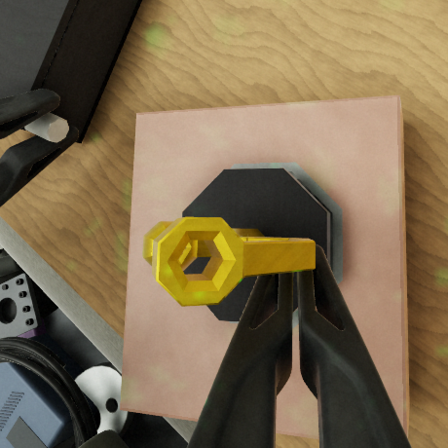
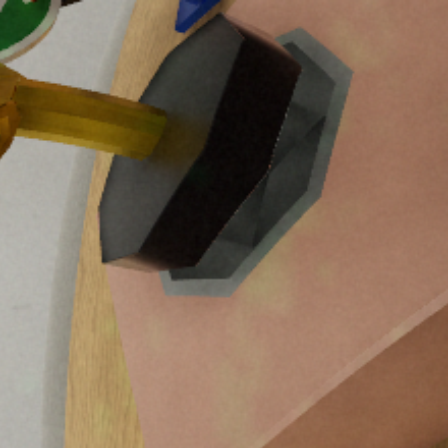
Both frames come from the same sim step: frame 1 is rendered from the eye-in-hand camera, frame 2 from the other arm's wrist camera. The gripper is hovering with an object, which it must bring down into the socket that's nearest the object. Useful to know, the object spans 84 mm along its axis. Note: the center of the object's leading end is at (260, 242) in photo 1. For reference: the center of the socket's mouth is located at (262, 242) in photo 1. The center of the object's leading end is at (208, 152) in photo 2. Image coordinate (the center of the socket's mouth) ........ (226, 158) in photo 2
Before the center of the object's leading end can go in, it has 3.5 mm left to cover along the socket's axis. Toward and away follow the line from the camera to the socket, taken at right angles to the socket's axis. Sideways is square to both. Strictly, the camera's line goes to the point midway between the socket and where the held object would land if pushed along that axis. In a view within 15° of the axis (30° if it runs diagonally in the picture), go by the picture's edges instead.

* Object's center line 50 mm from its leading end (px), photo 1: (197, 249)
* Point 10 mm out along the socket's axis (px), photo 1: (251, 243)
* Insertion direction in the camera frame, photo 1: [0.27, 0.12, 0.95]
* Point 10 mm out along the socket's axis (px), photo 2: (173, 142)
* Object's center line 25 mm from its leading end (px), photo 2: (62, 114)
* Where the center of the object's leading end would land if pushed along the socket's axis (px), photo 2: (225, 158)
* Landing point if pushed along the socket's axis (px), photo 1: (263, 242)

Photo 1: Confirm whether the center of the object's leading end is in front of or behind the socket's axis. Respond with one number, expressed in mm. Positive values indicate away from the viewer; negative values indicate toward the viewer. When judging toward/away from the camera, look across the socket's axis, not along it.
-0.3

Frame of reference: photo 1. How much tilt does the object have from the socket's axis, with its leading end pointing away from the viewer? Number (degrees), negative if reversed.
4.7

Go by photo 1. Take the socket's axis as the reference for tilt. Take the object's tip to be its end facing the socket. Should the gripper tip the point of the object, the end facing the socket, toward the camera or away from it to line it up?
Toward the camera

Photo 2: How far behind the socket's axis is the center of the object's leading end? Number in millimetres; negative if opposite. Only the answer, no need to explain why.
0.3

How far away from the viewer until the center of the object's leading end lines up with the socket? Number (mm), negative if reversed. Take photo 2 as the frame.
-0.3

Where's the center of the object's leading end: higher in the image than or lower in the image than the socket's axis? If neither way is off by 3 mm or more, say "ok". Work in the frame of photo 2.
ok
